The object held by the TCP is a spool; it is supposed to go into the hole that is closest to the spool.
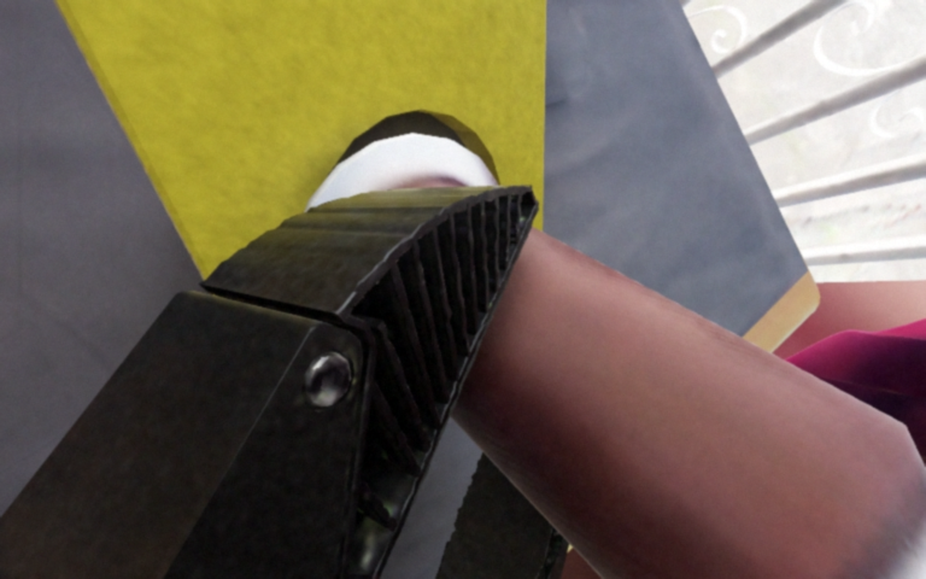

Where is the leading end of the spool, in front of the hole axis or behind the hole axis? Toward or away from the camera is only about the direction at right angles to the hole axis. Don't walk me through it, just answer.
in front
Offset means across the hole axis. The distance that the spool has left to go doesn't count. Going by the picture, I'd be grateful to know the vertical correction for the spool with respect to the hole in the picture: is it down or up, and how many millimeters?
Up, 8.8 mm
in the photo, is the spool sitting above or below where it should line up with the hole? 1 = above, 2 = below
2
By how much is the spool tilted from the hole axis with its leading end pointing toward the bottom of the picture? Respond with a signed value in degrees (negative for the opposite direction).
-7
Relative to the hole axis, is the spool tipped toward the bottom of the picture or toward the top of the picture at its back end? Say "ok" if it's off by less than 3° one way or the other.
down
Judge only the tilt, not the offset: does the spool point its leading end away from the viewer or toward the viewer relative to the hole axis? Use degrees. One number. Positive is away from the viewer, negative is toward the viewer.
1
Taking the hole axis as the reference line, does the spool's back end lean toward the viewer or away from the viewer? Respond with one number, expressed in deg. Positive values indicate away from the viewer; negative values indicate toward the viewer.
-1
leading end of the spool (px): (411, 254)
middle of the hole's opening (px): (424, 233)
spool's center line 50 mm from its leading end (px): (510, 331)
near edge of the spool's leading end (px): (304, 208)
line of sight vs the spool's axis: 39°
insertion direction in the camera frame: [-0.66, -0.35, 0.67]
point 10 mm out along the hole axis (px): (441, 240)
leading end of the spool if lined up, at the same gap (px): (435, 238)
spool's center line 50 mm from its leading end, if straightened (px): (523, 312)
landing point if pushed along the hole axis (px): (400, 249)
